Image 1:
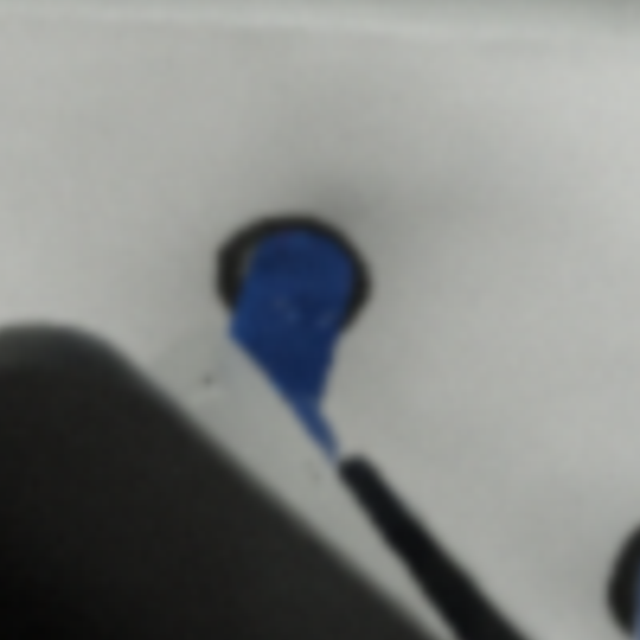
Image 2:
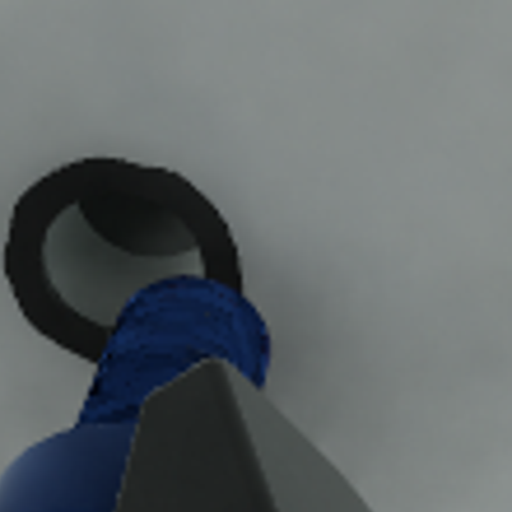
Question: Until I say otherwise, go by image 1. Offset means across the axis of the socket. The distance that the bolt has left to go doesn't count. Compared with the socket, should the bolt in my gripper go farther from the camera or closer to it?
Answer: It should go farther from the camera.
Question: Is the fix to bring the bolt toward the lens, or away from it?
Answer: Away from the lens, 4.8 mm.
